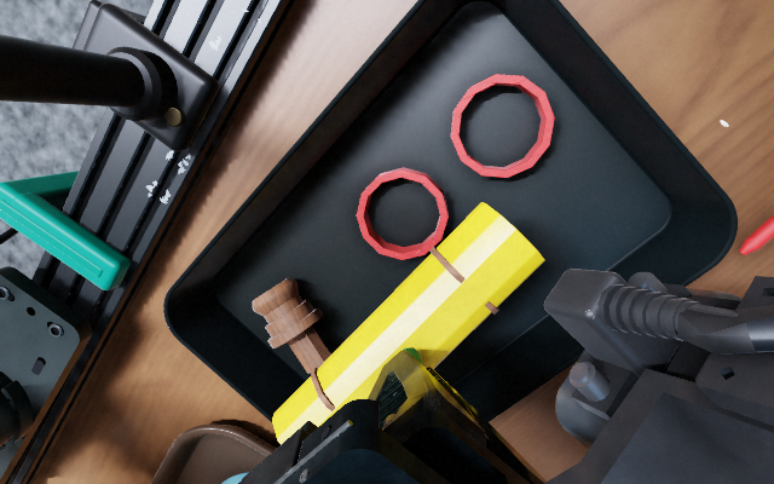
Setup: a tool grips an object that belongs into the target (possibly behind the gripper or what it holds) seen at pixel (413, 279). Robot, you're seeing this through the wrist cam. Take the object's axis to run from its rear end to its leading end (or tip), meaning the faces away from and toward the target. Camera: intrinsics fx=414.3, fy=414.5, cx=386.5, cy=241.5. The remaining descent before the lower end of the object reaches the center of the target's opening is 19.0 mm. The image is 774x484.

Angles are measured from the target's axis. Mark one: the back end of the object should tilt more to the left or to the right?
left
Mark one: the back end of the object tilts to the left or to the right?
right
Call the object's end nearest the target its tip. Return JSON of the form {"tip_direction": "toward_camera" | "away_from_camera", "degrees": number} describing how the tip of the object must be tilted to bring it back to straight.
{"tip_direction": "toward_camera", "degrees": 5}
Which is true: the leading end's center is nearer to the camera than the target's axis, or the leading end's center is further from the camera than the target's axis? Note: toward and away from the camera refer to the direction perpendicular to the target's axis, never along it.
Further
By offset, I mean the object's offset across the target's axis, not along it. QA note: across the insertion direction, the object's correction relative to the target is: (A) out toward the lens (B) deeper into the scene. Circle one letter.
A
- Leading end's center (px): (403, 337)
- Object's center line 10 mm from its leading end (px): (406, 347)
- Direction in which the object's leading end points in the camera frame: [-0.09, -0.24, 0.97]
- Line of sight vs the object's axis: 28°
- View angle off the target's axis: 22°
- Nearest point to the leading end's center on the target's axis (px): (410, 294)
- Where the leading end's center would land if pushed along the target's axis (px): (406, 320)
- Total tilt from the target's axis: 13°
